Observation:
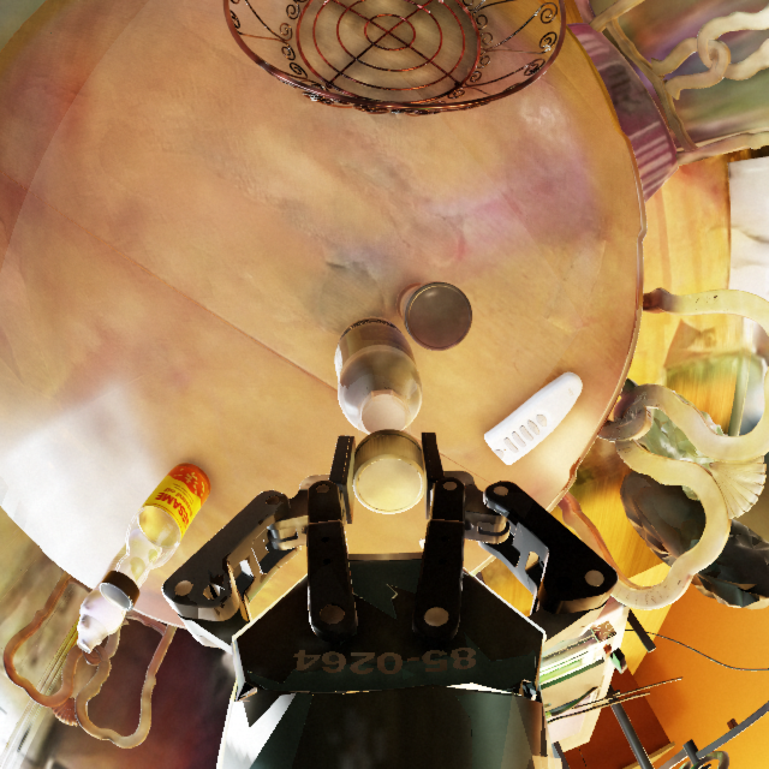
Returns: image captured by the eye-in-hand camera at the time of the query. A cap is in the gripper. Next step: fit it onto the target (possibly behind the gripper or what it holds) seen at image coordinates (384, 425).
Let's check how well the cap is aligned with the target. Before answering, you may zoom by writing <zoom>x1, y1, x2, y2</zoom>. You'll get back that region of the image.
<zoom>320, 380, 460, 520</zoom>
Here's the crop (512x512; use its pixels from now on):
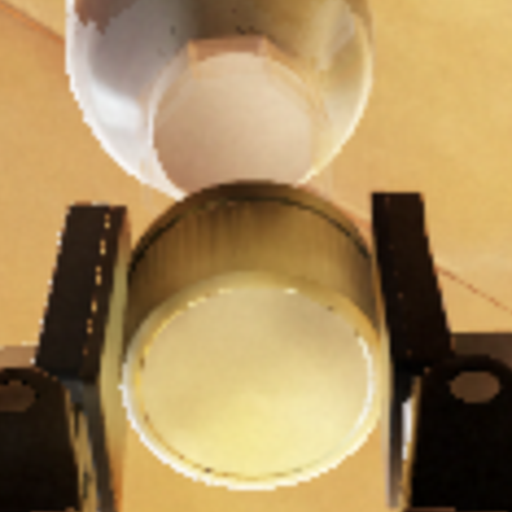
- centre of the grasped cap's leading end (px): (251, 294)
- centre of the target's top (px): (235, 167)
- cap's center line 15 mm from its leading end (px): (253, 361)
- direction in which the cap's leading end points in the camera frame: [-0.01, -0.36, 0.93]
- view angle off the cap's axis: 32°
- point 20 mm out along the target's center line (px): (245, 230)
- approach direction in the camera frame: [-0.06, -0.29, 0.96]
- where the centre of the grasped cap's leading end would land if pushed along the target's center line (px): (243, 242)

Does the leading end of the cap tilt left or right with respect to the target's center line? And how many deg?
3° right

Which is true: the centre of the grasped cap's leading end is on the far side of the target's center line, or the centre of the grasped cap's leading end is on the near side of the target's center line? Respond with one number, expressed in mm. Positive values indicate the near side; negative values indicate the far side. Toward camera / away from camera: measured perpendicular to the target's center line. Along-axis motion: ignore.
-11.5

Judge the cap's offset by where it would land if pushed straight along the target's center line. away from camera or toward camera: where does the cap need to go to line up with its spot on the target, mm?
toward camera, 11.5 mm

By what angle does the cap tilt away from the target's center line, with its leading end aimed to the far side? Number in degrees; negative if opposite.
-4

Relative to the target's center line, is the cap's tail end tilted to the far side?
yes

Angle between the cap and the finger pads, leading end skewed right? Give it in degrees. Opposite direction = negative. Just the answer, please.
-1
